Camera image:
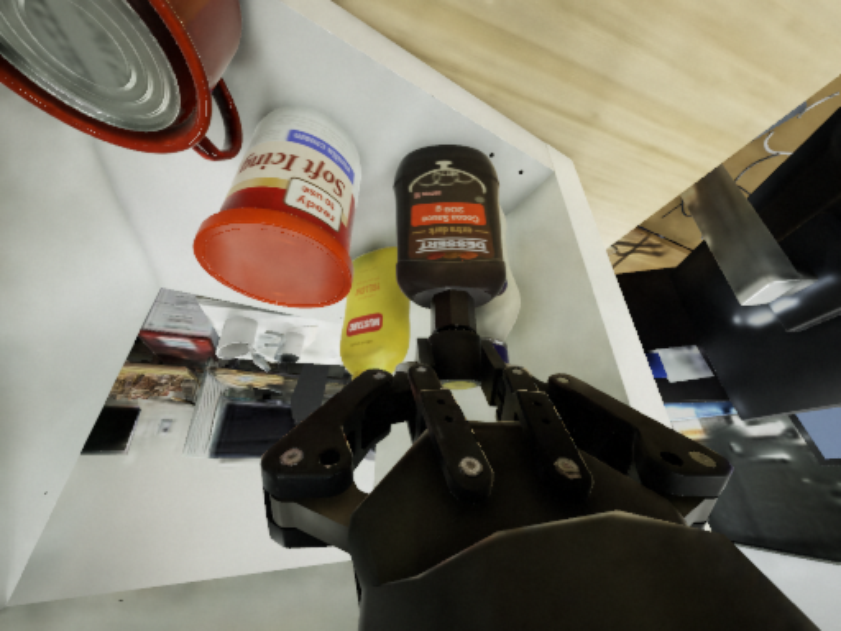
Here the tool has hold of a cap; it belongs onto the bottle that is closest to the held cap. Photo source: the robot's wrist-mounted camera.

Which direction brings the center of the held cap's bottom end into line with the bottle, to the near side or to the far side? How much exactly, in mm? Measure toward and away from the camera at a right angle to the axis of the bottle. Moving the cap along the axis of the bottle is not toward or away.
Unclear from this view: somewhere between 8.0 mm to the near side and 2.0 mm to the far side. I'd look again from closer, or from another side.
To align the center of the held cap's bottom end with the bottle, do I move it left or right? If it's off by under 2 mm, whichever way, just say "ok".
ok
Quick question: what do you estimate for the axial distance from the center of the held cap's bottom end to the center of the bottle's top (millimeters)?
2.4 mm
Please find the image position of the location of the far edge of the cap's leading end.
(453, 349)
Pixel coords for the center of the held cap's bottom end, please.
(453, 340)
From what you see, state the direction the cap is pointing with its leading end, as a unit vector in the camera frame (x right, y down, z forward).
[0.00, -0.90, 0.44]
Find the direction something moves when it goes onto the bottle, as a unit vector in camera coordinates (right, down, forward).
[0.00, -0.89, 0.46]
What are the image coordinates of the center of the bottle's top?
(453, 333)
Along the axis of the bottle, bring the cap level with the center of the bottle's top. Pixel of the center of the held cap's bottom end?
(453, 336)
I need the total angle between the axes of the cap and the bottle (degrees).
1°
